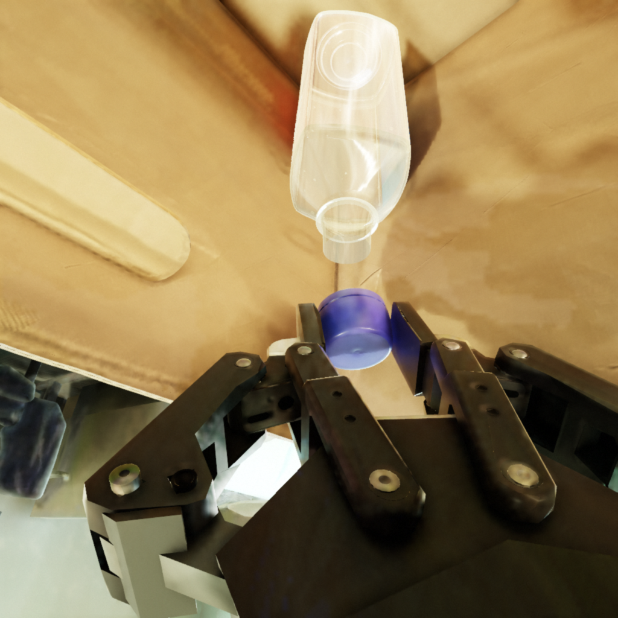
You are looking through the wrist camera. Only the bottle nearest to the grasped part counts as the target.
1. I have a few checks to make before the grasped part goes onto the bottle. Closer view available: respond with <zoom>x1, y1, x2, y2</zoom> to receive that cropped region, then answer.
<zoom>260, 190, 460, 390</zoom>
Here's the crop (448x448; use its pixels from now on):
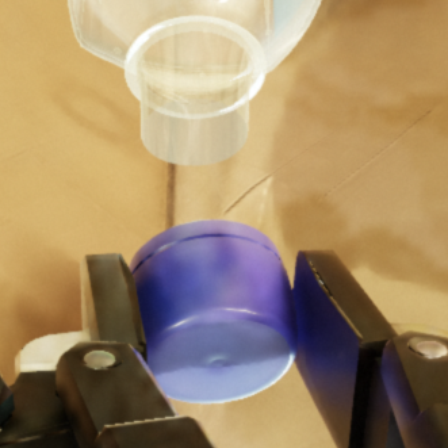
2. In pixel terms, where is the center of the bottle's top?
[194, 134]
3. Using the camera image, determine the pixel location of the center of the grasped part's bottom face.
[203, 270]
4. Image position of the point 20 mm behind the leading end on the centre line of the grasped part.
[216, 355]
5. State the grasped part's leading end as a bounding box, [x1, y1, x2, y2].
[126, 216, 281, 318]
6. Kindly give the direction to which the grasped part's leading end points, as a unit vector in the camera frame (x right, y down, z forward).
[-0.06, -0.75, 0.66]
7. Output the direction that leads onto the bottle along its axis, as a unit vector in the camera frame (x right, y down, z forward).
[0.06, -0.85, 0.52]
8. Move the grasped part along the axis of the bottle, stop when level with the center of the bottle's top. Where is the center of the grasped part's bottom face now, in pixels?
[203, 122]
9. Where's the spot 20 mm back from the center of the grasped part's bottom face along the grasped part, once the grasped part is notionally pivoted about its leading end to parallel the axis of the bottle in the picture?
[202, 365]
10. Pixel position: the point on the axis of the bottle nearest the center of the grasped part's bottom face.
[192, 281]
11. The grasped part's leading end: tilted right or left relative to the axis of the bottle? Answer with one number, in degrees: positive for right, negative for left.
-7
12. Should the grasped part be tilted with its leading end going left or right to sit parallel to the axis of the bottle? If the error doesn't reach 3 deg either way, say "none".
right
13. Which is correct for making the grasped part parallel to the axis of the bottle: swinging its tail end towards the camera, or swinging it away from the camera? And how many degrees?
away, 9 deg
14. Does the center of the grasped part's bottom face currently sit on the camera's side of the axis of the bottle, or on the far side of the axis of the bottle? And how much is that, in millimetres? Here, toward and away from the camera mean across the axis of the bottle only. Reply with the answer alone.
camera's side, 3.9 mm
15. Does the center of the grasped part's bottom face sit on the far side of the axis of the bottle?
no
